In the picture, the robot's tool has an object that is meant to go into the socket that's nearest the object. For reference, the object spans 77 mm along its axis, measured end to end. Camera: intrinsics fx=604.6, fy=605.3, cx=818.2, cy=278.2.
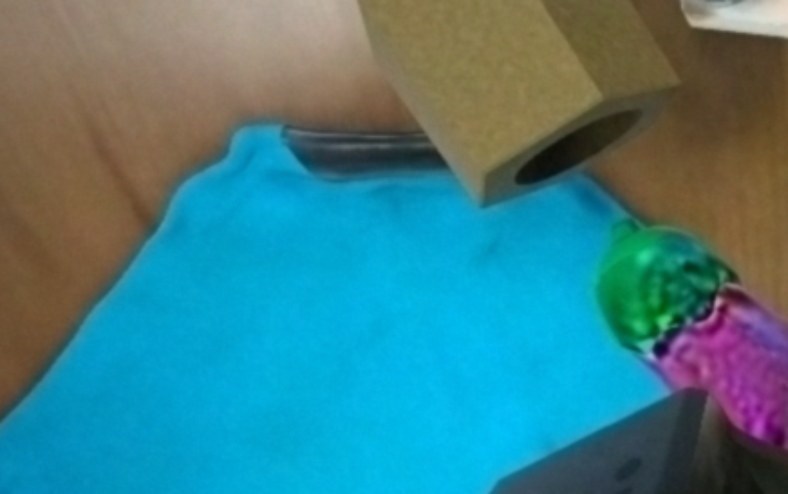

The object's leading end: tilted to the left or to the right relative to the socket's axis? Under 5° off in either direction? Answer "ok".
ok
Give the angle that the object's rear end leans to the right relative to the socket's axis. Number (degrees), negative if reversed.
0
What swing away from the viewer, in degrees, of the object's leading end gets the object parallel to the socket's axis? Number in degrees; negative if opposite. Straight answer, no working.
1
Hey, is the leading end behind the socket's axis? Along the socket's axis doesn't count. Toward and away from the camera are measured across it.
No
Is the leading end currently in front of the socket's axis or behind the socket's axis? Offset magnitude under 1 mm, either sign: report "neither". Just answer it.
In front
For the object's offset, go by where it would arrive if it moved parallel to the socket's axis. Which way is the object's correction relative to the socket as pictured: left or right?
Right
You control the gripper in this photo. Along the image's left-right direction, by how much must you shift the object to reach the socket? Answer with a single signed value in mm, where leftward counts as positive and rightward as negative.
-2.2 mm
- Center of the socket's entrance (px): (581, 147)
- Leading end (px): (617, 220)
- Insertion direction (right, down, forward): [-0.52, -0.84, -0.16]
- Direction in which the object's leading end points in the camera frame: [-0.52, -0.84, -0.16]
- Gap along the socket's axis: 1.69 cm
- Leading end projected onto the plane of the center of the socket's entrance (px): (568, 147)
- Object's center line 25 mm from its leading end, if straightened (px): (686, 322)
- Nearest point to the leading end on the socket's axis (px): (628, 216)
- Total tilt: 1°
